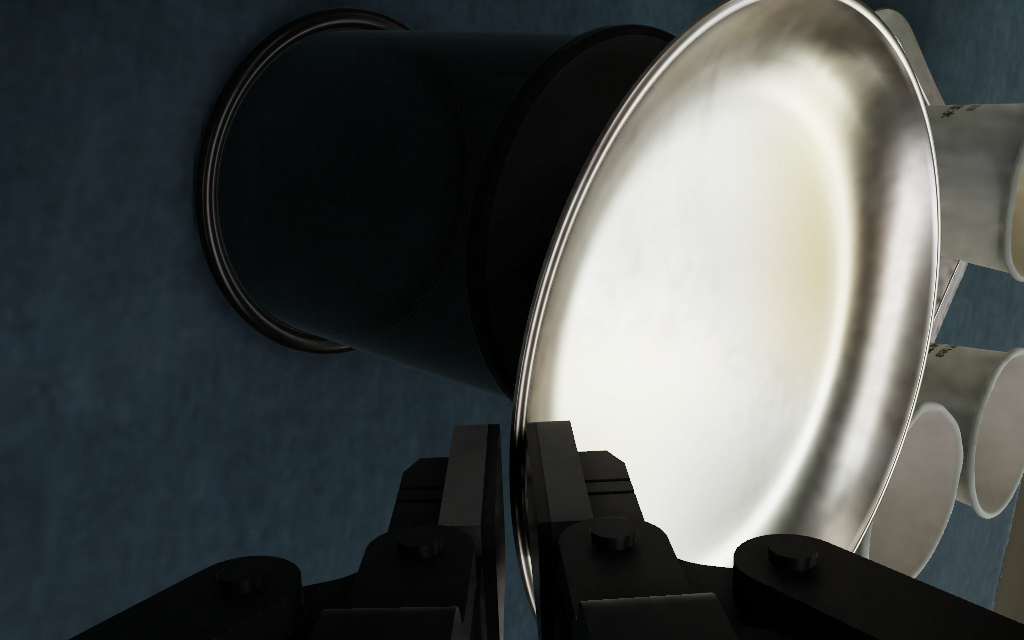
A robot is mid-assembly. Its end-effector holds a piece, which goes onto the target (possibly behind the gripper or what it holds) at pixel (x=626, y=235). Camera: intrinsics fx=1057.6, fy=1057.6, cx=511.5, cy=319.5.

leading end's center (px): (716, 348)
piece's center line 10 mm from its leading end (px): (759, 360)
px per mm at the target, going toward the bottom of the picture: 4.8
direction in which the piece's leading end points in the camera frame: [-0.70, -0.21, 0.68]
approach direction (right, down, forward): [-0.71, -0.21, 0.67]
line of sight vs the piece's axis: 58°

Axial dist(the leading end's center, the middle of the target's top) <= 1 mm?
no
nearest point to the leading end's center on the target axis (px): (717, 253)
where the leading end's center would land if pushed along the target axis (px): (628, 324)

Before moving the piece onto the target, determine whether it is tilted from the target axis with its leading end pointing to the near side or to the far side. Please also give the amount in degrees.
far side, 1°

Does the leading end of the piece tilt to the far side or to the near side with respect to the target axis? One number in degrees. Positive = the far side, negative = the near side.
+1

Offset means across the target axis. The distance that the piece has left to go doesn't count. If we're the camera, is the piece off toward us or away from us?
away from us

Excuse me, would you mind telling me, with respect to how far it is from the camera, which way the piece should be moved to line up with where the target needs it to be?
Nearer the camera
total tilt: 1°
